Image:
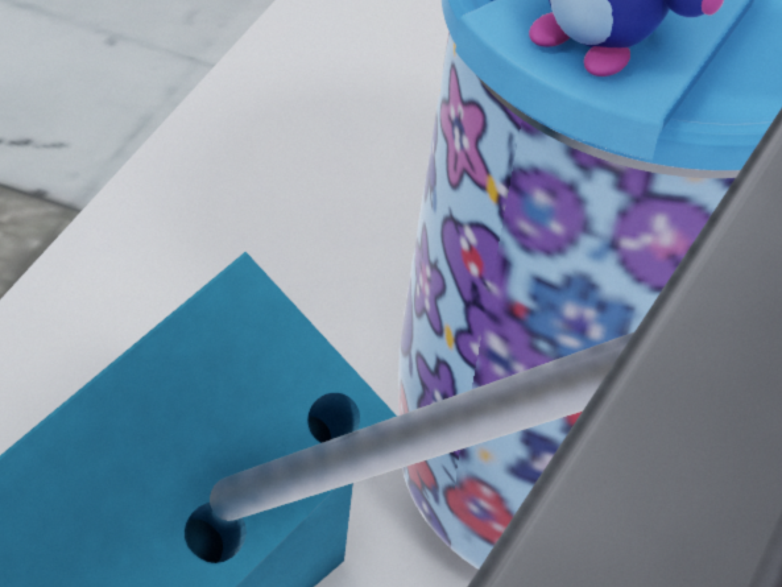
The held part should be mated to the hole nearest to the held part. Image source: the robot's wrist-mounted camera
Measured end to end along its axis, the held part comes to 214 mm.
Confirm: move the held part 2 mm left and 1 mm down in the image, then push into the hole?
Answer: Not yet. That move goes the wrong way. Tilt the held part's tail end 13.2 deg left and 2.9 deg down in the image, pivoting on its leading end. Move the held part 2 mm right and 1 mm down in the image. Then slide it straight in.
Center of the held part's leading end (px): [229, 498]
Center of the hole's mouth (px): [215, 532]
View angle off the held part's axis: 24.4 deg
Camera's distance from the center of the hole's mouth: 27.3 cm
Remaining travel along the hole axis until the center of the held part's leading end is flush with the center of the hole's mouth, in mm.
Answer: Unclear when looking along the axis: about 11 to 40 mm. A look from the side would settle it.
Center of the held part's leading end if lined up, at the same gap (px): [245, 510]
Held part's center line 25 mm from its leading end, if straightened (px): [263, 471]
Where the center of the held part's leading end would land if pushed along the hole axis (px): [201, 521]
